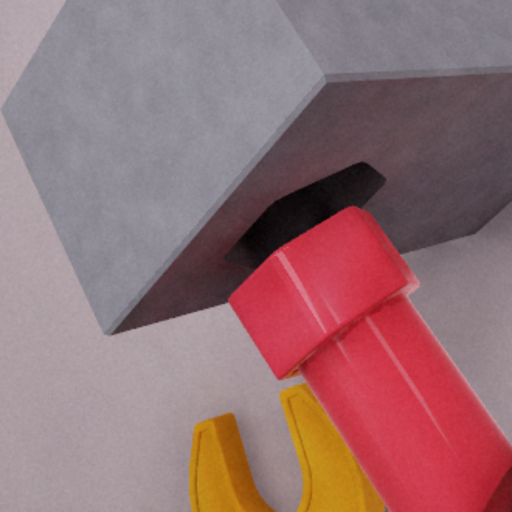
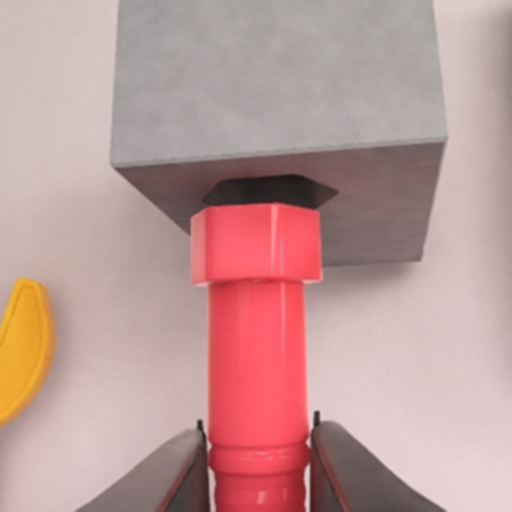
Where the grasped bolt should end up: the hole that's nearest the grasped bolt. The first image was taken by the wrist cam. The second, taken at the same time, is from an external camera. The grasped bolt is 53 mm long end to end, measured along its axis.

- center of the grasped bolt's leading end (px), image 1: [300, 254]
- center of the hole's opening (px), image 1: [308, 218]
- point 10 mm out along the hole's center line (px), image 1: [349, 287]
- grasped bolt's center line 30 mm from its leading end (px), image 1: [450, 477]
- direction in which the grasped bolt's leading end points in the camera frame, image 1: [-0.57, -0.76, 0.32]
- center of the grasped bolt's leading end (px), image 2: [254, 214]
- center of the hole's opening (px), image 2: [269, 196]
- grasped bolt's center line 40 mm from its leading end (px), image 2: [259, 481]
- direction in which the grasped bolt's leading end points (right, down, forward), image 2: [-0.03, -0.98, 0.21]
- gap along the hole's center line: 3.4 mm
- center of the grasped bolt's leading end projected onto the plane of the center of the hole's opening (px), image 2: [254, 194]
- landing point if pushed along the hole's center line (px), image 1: [286, 231]
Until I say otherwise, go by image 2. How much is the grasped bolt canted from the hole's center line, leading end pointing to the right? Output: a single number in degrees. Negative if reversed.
0
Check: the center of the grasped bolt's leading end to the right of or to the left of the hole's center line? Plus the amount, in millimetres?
left, 2.6 mm
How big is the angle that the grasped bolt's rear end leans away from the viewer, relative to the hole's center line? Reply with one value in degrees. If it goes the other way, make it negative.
7
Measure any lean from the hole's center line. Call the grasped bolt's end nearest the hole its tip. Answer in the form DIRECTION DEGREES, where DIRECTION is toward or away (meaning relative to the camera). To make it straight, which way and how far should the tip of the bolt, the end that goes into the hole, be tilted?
away 7
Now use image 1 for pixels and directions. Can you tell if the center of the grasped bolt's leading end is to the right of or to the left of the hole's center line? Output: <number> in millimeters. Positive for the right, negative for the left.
-3.0
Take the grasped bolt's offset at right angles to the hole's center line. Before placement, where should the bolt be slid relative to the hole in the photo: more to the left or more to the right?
It should be slid more to the right.
